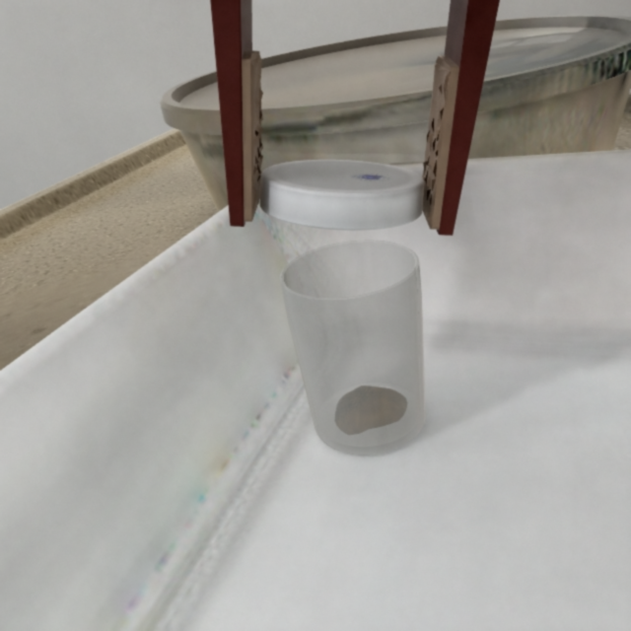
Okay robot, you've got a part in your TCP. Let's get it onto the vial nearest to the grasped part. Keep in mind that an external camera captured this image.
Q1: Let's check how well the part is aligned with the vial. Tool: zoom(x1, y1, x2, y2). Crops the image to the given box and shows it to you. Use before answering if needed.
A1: zoom(210, 120, 450, 360)
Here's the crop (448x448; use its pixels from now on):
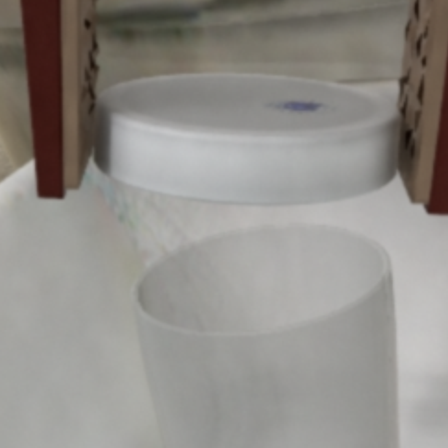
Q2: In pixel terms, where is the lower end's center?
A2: [244, 163]
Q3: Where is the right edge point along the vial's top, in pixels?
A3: [390, 254]
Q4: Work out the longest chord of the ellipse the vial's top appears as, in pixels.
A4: 262 px
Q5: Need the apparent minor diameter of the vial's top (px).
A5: 106 px
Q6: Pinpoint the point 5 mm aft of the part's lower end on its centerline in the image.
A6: [246, 128]
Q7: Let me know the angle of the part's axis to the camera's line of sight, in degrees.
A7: 76 degrees
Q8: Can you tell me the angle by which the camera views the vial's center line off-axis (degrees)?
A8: 66 degrees
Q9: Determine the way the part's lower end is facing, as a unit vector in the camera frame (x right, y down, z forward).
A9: [-0.03, 0.91, 0.41]
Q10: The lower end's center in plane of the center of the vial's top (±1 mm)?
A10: No
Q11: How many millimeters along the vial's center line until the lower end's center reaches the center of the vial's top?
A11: 17.5 mm
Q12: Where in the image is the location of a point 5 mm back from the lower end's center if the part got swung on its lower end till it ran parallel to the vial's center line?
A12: [240, 129]
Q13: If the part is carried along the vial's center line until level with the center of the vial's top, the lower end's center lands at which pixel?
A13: [259, 273]
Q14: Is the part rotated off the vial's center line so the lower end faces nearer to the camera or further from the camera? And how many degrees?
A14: Nearer, 4 degrees
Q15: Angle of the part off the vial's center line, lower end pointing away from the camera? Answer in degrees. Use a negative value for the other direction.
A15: -4
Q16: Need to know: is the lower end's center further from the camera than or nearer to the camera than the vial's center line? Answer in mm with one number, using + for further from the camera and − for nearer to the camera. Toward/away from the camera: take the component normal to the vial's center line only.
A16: 0.1
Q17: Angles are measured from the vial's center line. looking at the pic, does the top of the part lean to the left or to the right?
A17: right
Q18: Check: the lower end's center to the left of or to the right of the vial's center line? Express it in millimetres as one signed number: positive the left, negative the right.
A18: -0.1
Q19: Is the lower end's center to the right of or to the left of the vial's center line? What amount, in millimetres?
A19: Right, 0.1 mm
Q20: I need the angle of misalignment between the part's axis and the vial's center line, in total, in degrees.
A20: 11 degrees
